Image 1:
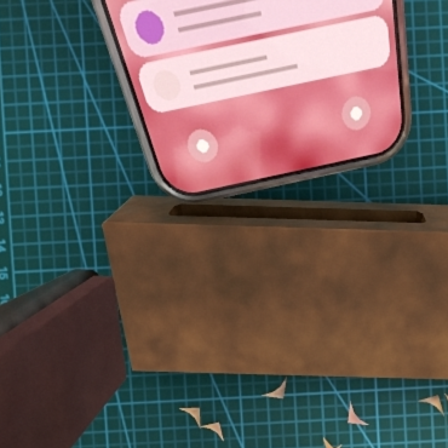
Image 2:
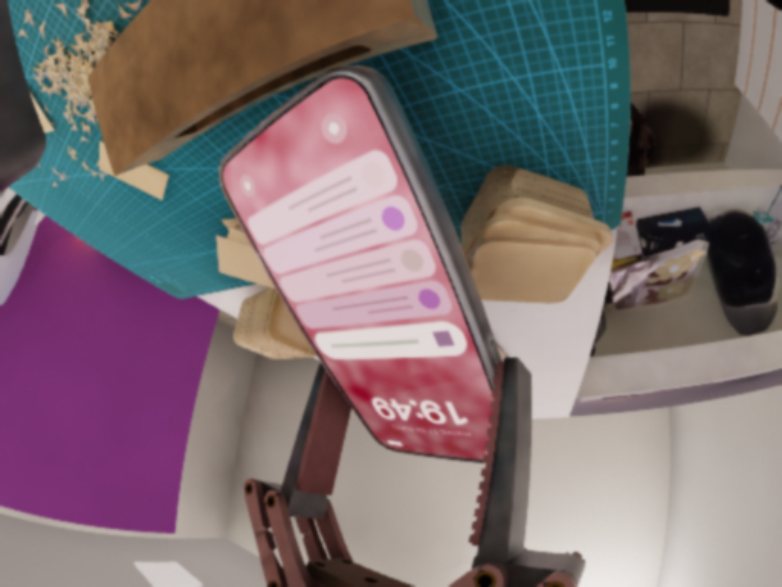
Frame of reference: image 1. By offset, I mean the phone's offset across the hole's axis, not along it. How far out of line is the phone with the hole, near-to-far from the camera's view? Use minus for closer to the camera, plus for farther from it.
+2.6 mm

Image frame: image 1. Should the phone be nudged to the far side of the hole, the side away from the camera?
No

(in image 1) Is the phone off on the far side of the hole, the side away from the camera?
Yes

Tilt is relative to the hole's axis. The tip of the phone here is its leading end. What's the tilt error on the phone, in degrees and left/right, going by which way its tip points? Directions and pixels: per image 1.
11° right

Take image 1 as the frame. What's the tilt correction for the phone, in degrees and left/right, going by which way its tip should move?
11° left

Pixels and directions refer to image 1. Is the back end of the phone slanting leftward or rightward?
It slants leftward.

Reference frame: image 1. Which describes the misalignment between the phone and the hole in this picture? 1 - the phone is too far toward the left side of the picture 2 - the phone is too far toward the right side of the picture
1
